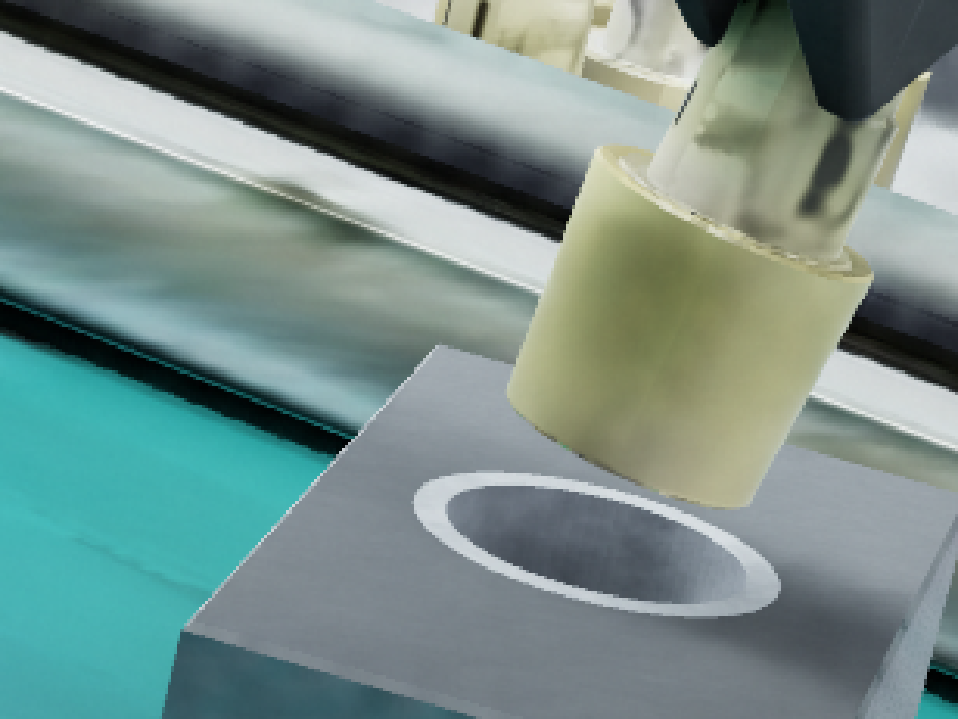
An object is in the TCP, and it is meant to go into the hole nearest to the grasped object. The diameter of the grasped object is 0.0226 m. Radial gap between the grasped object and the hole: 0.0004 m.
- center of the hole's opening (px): (596, 543)
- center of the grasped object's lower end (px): (626, 449)
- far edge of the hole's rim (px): (607, 498)
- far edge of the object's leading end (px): (631, 421)
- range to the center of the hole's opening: 47.2 cm
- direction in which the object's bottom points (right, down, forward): [-0.40, 0.90, 0.14]
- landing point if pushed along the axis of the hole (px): (599, 557)

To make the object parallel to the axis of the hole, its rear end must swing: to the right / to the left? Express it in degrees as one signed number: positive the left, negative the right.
11

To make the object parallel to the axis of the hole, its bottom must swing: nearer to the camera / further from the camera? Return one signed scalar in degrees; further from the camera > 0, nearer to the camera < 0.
4

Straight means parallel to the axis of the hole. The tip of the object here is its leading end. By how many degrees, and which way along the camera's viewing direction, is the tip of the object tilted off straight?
4° toward the camera

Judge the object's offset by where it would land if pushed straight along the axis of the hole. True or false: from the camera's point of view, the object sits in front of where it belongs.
True

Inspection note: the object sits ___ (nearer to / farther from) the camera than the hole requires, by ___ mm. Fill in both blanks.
Nearer to, 3.2 mm

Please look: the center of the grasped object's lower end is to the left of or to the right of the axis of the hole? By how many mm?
right, 0.5 mm
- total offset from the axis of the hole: 3.3 mm
